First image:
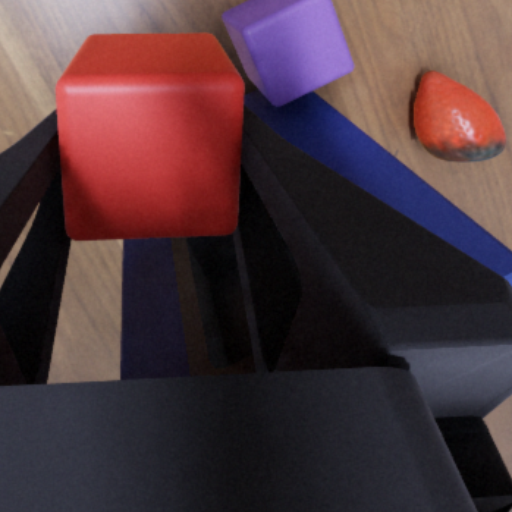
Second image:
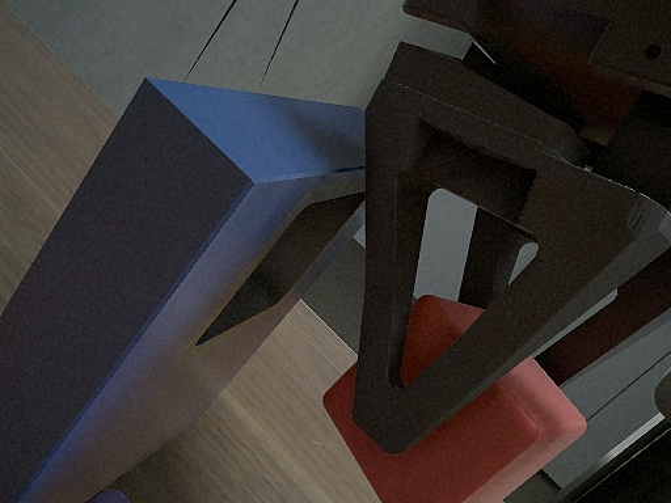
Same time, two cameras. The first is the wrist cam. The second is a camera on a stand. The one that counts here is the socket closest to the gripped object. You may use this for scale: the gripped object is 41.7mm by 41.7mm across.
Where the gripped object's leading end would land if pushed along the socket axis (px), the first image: (202, 277)
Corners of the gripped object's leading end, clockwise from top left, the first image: (93, 151), (211, 148), (237, 239), (66, 246)
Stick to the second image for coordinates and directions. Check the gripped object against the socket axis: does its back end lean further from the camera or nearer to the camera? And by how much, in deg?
22.9 degrees nearer
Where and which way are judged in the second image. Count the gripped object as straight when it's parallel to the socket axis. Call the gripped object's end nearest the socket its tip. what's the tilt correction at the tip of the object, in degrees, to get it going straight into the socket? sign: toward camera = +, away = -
+22.9°
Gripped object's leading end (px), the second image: (407, 350)
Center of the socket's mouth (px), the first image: (262, 258)
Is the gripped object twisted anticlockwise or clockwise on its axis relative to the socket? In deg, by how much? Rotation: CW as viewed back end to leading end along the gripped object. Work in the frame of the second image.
3.6 degrees clockwise
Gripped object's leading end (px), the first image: (152, 187)
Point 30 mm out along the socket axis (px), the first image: (226, 182)
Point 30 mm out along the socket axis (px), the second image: (375, 347)
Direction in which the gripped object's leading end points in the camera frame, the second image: [-0.50, -0.68, 0.53]
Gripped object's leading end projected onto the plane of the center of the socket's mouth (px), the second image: (313, 258)
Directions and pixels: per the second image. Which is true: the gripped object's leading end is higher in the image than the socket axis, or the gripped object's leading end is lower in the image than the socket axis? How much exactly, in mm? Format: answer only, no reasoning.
5.3 mm higher
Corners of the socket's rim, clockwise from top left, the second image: (305, 204), (373, 189), (278, 303), (190, 349)
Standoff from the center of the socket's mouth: 36.7 mm
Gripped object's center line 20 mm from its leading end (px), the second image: (451, 409)
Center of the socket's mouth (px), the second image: (289, 263)
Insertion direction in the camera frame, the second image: [-0.71, -0.68, 0.16]
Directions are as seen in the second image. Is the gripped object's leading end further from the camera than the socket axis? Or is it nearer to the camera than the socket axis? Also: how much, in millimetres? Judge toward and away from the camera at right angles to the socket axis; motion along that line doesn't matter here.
19.5 mm further
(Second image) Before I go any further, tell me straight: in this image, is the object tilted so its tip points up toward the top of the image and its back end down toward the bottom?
Yes
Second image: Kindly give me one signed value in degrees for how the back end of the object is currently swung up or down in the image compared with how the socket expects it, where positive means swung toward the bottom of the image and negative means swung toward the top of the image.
+9.6°
